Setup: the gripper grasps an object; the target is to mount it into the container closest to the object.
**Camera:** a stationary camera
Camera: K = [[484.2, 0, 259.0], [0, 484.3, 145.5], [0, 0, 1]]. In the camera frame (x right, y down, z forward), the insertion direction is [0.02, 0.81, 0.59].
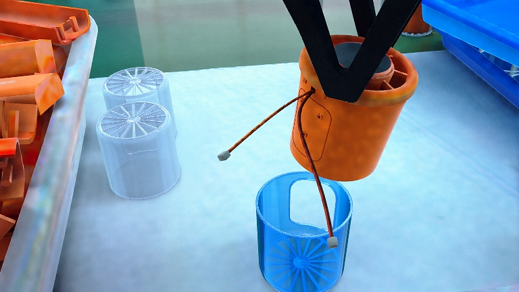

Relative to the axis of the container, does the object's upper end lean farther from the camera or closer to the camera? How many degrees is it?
closer, 2°

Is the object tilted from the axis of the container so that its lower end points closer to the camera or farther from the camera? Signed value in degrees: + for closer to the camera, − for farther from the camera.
-2

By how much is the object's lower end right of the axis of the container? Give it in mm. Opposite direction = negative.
14.7

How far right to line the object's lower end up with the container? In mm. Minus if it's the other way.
-14.7

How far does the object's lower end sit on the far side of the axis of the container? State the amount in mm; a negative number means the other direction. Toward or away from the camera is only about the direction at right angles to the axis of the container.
9.9

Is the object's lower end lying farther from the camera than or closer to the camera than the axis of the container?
farther

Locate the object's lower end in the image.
(333, 150)

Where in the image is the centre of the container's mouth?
(303, 201)

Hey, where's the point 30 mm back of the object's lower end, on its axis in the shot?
(346, 106)

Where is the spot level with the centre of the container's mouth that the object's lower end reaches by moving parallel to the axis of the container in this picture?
(329, 192)
